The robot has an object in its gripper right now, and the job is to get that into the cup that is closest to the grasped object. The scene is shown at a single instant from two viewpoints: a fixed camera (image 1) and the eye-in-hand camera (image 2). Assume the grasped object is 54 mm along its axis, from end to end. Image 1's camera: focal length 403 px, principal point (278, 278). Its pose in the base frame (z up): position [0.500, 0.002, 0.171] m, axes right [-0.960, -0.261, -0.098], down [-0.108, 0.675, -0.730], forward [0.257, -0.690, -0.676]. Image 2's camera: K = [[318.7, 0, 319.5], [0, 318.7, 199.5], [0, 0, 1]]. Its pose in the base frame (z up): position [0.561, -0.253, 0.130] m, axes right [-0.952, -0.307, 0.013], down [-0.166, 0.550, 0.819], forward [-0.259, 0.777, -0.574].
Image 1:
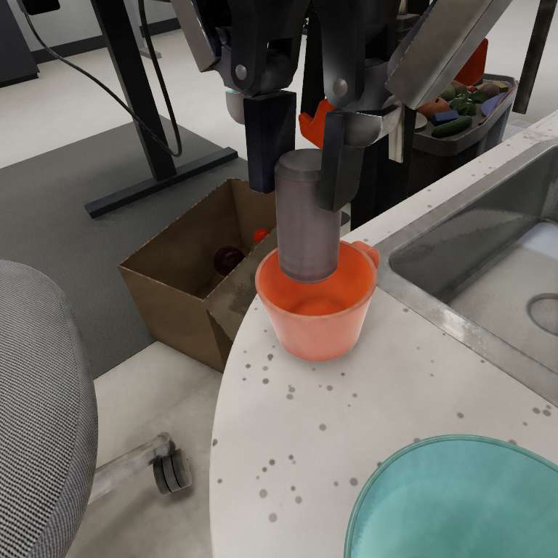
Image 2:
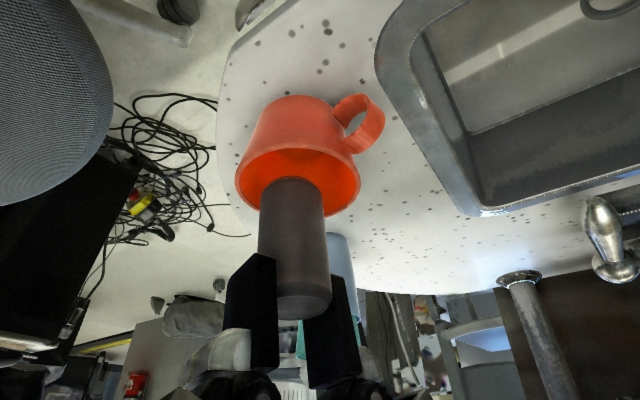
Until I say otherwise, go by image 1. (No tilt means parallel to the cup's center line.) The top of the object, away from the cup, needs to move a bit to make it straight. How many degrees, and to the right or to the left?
3° to the left
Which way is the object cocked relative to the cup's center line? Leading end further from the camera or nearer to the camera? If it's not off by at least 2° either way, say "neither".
Nearer
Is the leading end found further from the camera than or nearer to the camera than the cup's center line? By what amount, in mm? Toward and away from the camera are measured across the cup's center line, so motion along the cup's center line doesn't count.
0 mm
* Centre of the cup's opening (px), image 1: (315, 273)
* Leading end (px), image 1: (308, 268)
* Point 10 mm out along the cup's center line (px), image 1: (314, 257)
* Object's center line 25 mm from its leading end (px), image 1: (308, 222)
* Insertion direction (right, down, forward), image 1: [0.10, 0.73, 0.68]
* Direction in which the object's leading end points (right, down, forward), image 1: [0.04, 0.79, 0.62]
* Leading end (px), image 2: (291, 193)
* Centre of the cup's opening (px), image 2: (298, 189)
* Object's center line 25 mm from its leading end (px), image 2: (292, 239)
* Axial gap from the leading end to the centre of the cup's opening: 3 mm
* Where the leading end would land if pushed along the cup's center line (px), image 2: (291, 188)
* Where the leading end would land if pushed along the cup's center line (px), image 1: (308, 273)
